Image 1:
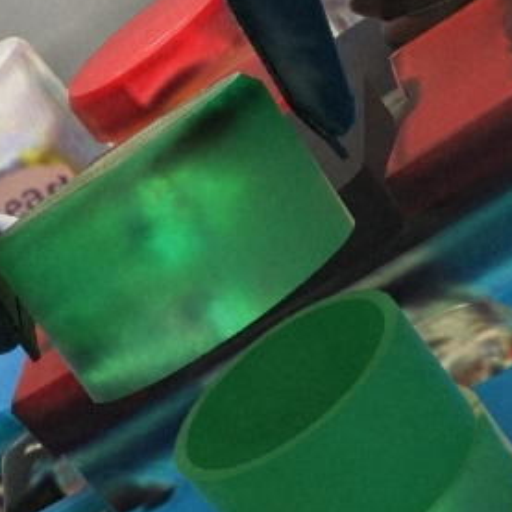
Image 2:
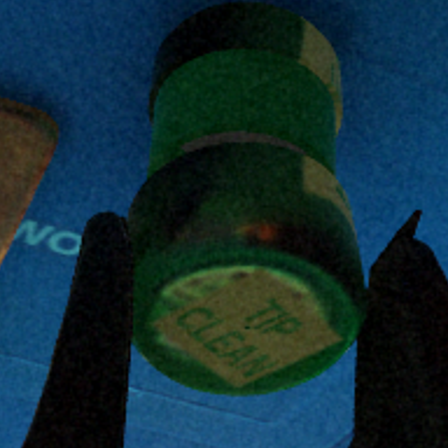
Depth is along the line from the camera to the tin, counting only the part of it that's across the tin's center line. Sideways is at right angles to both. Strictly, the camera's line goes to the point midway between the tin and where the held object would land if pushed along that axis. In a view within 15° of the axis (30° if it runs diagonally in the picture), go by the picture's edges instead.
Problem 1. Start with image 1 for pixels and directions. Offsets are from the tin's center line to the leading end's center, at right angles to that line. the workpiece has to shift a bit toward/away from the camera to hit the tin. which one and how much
toward, 2.1 mm
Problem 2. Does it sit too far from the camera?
Yes.
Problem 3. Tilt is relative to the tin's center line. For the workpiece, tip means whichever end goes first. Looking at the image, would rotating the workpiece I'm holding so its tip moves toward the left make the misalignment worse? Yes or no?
Yes
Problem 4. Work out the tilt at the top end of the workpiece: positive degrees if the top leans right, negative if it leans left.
+4°
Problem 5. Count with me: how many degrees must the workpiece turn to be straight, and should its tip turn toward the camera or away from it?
10 degrees, away from the camera.
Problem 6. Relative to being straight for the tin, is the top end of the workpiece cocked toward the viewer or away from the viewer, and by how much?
Away from the viewer, 10°
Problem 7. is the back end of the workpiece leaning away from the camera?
yes
